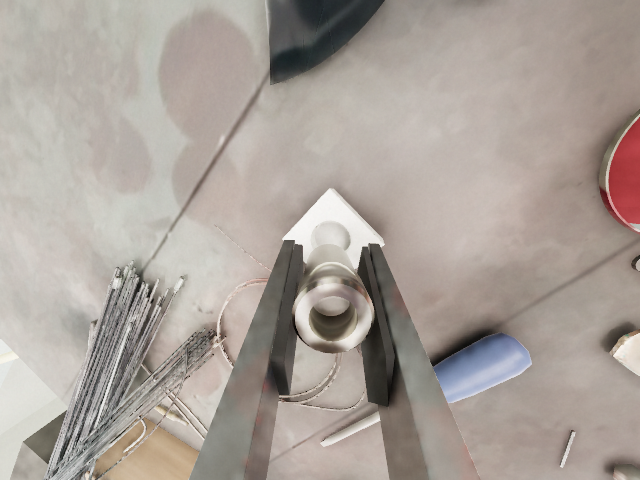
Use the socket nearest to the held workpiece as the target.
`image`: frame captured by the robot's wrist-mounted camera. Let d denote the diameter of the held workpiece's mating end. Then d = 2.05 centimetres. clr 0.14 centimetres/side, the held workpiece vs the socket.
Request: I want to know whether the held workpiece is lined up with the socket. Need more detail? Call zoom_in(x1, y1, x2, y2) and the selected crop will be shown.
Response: zoom_in(230, 190, 400, 360)
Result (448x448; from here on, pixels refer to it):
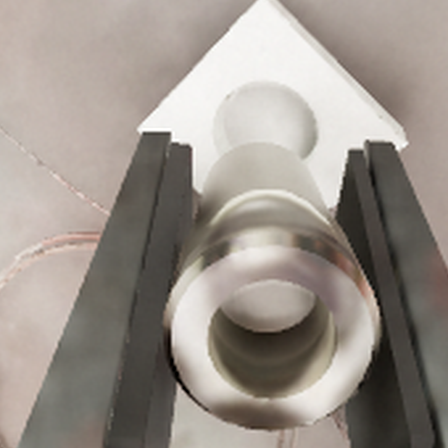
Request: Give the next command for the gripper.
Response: Tilt the held workpiece's tail end 12° left, pivoting on its leading end. Move the held workpiece 3.2 mm left and 6.4 mm up in the image. Then guide it straight in.
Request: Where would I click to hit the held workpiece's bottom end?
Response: [259, 198]
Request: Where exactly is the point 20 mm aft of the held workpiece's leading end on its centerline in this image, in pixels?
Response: [264, 242]
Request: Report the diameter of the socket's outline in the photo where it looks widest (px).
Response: 107 px
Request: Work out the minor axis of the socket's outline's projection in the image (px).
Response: 102 px
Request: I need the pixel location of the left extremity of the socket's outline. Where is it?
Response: [211, 131]
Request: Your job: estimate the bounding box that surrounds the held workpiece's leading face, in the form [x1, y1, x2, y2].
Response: [202, 142, 316, 251]
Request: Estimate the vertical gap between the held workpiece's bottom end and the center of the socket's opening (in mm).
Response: 23.2 mm
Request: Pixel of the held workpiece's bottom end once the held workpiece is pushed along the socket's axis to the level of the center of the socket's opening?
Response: [278, 162]
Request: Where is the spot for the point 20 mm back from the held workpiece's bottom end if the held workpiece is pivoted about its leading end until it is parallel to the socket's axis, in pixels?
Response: [234, 244]
